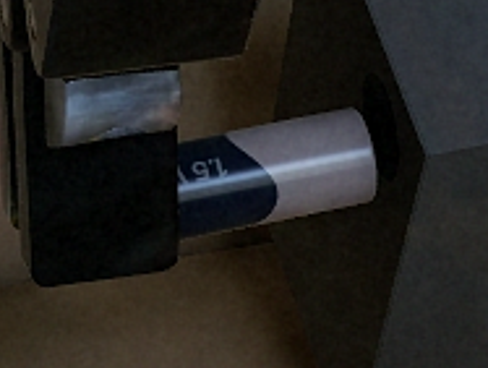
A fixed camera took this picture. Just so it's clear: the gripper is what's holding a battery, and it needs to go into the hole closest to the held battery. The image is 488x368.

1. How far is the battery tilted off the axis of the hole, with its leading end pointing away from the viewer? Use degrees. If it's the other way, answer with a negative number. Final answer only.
-1
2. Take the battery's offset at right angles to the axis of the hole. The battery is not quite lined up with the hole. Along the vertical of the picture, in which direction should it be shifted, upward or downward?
Upward
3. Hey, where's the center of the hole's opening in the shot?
(380,126)
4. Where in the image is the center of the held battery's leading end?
(370,152)
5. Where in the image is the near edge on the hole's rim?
(395,123)
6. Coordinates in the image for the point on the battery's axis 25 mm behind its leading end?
(207,185)
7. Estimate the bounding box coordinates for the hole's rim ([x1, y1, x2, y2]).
[362, 72, 398, 181]
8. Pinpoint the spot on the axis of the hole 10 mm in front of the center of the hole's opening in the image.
(315,138)
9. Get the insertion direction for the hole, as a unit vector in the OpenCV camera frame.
[0.95, -0.18, 0.26]
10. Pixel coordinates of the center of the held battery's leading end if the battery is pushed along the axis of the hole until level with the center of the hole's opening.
(386,149)
